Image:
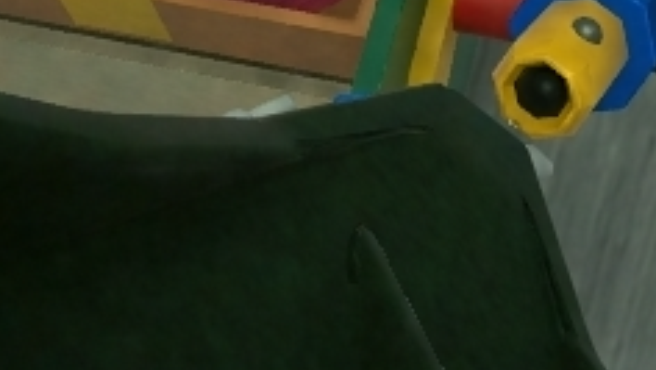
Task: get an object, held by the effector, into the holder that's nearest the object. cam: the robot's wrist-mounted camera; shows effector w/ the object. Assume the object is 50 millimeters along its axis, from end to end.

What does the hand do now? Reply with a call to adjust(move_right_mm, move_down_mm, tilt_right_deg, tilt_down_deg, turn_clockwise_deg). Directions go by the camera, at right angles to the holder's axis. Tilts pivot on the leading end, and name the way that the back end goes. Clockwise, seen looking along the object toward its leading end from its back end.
adjust(-2.7, -5.7, 18, 24, 0)

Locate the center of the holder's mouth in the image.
(537, 95)

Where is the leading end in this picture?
(547, 169)

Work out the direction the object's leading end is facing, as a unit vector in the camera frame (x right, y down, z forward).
[0.57, 0.23, 0.79]

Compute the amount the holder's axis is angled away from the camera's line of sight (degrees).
27 deg

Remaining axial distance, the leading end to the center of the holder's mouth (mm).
5.4 mm

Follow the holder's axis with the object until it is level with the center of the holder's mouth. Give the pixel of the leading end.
(561, 148)
